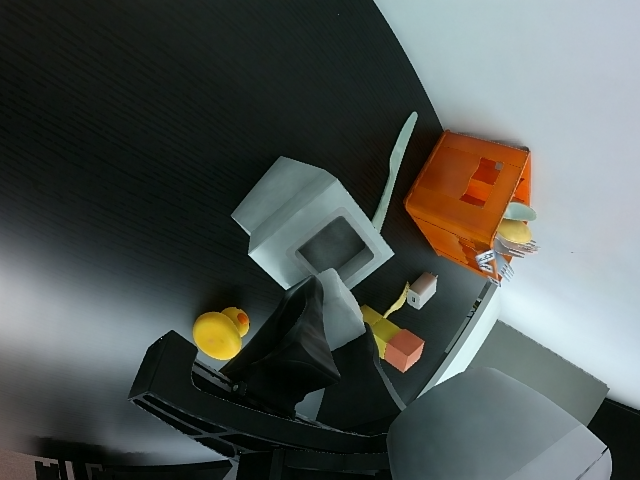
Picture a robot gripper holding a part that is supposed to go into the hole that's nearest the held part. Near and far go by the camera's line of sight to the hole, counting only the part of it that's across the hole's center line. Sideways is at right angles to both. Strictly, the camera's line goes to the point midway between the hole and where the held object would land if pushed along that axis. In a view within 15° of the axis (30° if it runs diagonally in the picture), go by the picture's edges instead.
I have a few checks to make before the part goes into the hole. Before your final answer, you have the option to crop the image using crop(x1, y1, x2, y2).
crop(250, 150, 450, 350)
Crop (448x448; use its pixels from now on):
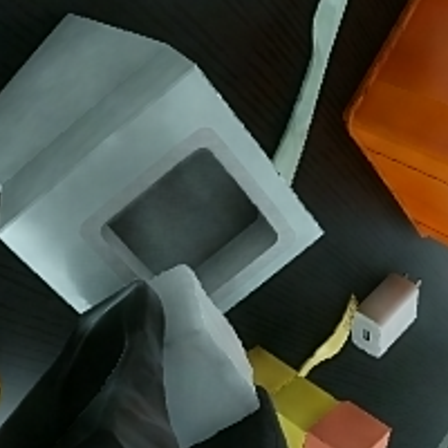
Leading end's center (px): (162, 331)
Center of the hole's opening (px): (192, 235)
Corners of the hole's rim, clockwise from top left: (94, 232), (204, 141), (282, 238), (180, 319)
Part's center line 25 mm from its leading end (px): (175, 393)
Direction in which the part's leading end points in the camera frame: [-0.12, -0.42, 0.90]
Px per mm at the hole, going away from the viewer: 3.4
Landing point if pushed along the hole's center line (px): (156, 315)
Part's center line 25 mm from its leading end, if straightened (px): (181, 389)
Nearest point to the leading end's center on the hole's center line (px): (199, 248)
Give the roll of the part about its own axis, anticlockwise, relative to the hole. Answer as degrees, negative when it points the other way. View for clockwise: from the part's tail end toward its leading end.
-7
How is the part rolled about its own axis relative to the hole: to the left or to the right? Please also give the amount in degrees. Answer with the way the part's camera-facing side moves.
Right, 7 degrees
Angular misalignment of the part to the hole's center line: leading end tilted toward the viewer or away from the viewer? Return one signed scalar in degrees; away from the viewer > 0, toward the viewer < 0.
-1
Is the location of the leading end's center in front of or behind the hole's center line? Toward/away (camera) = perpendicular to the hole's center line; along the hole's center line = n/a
Behind
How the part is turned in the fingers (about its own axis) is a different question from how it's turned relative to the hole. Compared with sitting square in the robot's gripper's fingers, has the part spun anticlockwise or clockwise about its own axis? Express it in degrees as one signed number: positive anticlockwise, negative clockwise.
-9
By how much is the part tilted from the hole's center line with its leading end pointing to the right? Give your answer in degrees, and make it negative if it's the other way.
4
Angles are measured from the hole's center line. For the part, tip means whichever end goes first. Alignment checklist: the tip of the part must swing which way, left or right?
left
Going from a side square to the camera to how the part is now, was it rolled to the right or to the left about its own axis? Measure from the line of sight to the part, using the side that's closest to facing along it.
Left
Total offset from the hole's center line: 25.6 mm
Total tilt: 4 degrees
